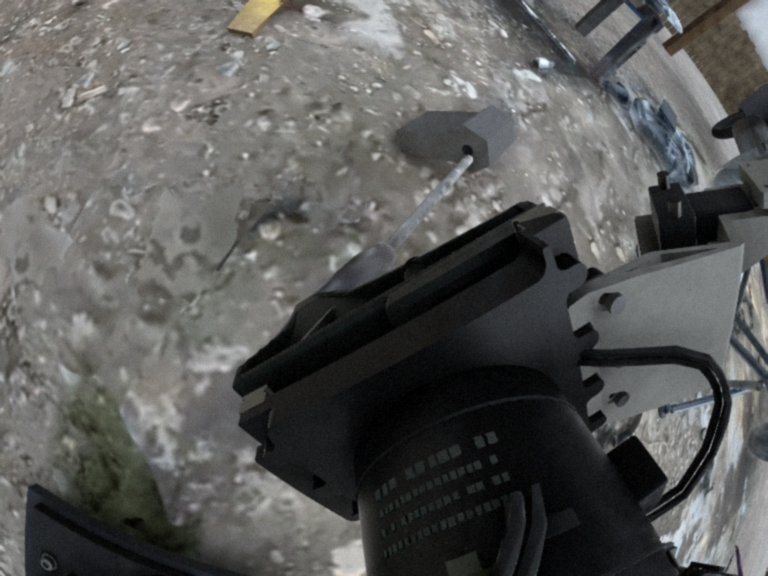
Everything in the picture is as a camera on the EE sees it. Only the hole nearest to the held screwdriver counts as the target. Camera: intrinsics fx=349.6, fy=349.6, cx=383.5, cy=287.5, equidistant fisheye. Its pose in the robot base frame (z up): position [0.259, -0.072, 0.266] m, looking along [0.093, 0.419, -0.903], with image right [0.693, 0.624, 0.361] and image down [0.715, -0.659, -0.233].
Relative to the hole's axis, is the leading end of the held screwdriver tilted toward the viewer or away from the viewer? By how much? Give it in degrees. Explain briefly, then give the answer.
If it were straight, the held screwdriver would be seen about 40° from end-on
It's seen about 33° from end-on
Its rear end leans 40 - 33 = 7° toward the viewer, so its leading end points away from the viewer
Answer: 7° away
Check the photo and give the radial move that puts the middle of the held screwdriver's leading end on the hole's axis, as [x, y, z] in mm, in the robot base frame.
[-6.4, 0.0, 2.3]
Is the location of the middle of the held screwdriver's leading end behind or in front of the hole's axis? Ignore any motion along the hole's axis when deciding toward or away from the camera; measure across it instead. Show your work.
Leading end at [468, 159], hole at [467, 150]
Gap along the axis ≈ 4.3 mm
Pushed straight in, it lands at [471, 156]
Its miss has a component of 1.8 px away from the viewer
Scale that way ≈ 0.85 px/mm
Offset = 1.8 / 0.85 = 2.1 mm
Answer: behind
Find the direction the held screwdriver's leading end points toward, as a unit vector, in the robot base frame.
[-0.05, 0.99, -0.13]
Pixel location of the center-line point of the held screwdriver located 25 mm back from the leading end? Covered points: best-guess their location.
[457, 170]
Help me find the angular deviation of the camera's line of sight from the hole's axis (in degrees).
40
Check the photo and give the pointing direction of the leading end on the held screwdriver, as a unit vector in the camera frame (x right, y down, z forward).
[0.54, -0.66, 0.53]
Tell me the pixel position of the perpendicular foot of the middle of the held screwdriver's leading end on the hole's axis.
[465, 152]
